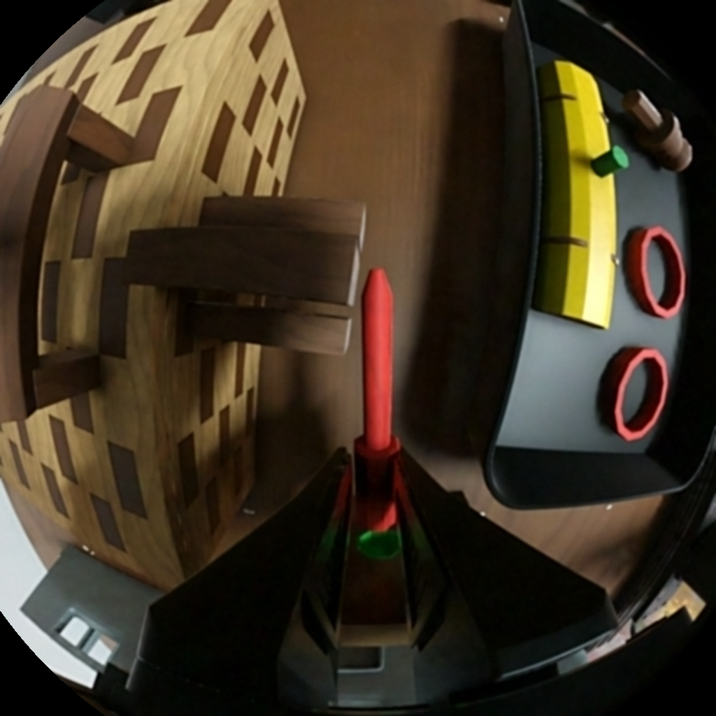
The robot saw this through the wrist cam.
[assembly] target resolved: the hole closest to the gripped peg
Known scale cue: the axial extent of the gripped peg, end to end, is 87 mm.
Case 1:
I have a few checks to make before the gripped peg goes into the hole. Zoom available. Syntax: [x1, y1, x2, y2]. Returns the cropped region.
[260, 380, 480, 600]
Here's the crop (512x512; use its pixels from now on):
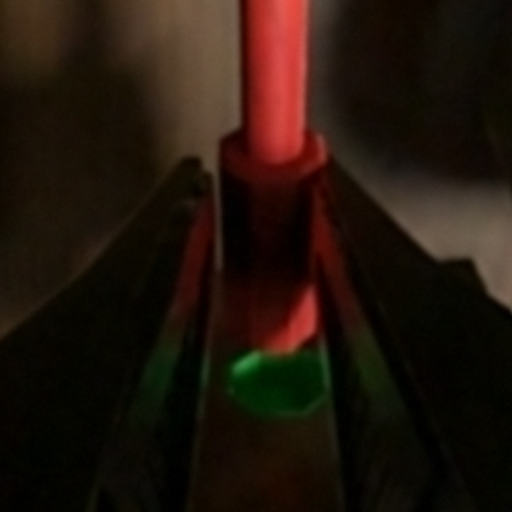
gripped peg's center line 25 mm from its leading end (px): [270, 208]

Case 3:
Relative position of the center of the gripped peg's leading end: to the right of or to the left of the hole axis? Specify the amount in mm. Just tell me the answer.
2 mm left

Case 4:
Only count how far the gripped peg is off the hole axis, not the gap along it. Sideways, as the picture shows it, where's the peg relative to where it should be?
Too far left
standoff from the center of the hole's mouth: 13 mm
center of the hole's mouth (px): [279, 378]

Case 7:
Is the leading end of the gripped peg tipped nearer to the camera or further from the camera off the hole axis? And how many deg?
10° further

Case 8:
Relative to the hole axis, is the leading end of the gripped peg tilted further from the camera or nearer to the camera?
further
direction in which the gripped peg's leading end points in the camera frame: [0.02, 0.95, 0.32]
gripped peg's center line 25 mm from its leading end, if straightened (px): [271, 191]
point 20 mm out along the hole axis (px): [282, 290]
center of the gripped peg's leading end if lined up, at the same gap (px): [281, 322]
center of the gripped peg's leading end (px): [268, 322]
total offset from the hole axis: 2 mm
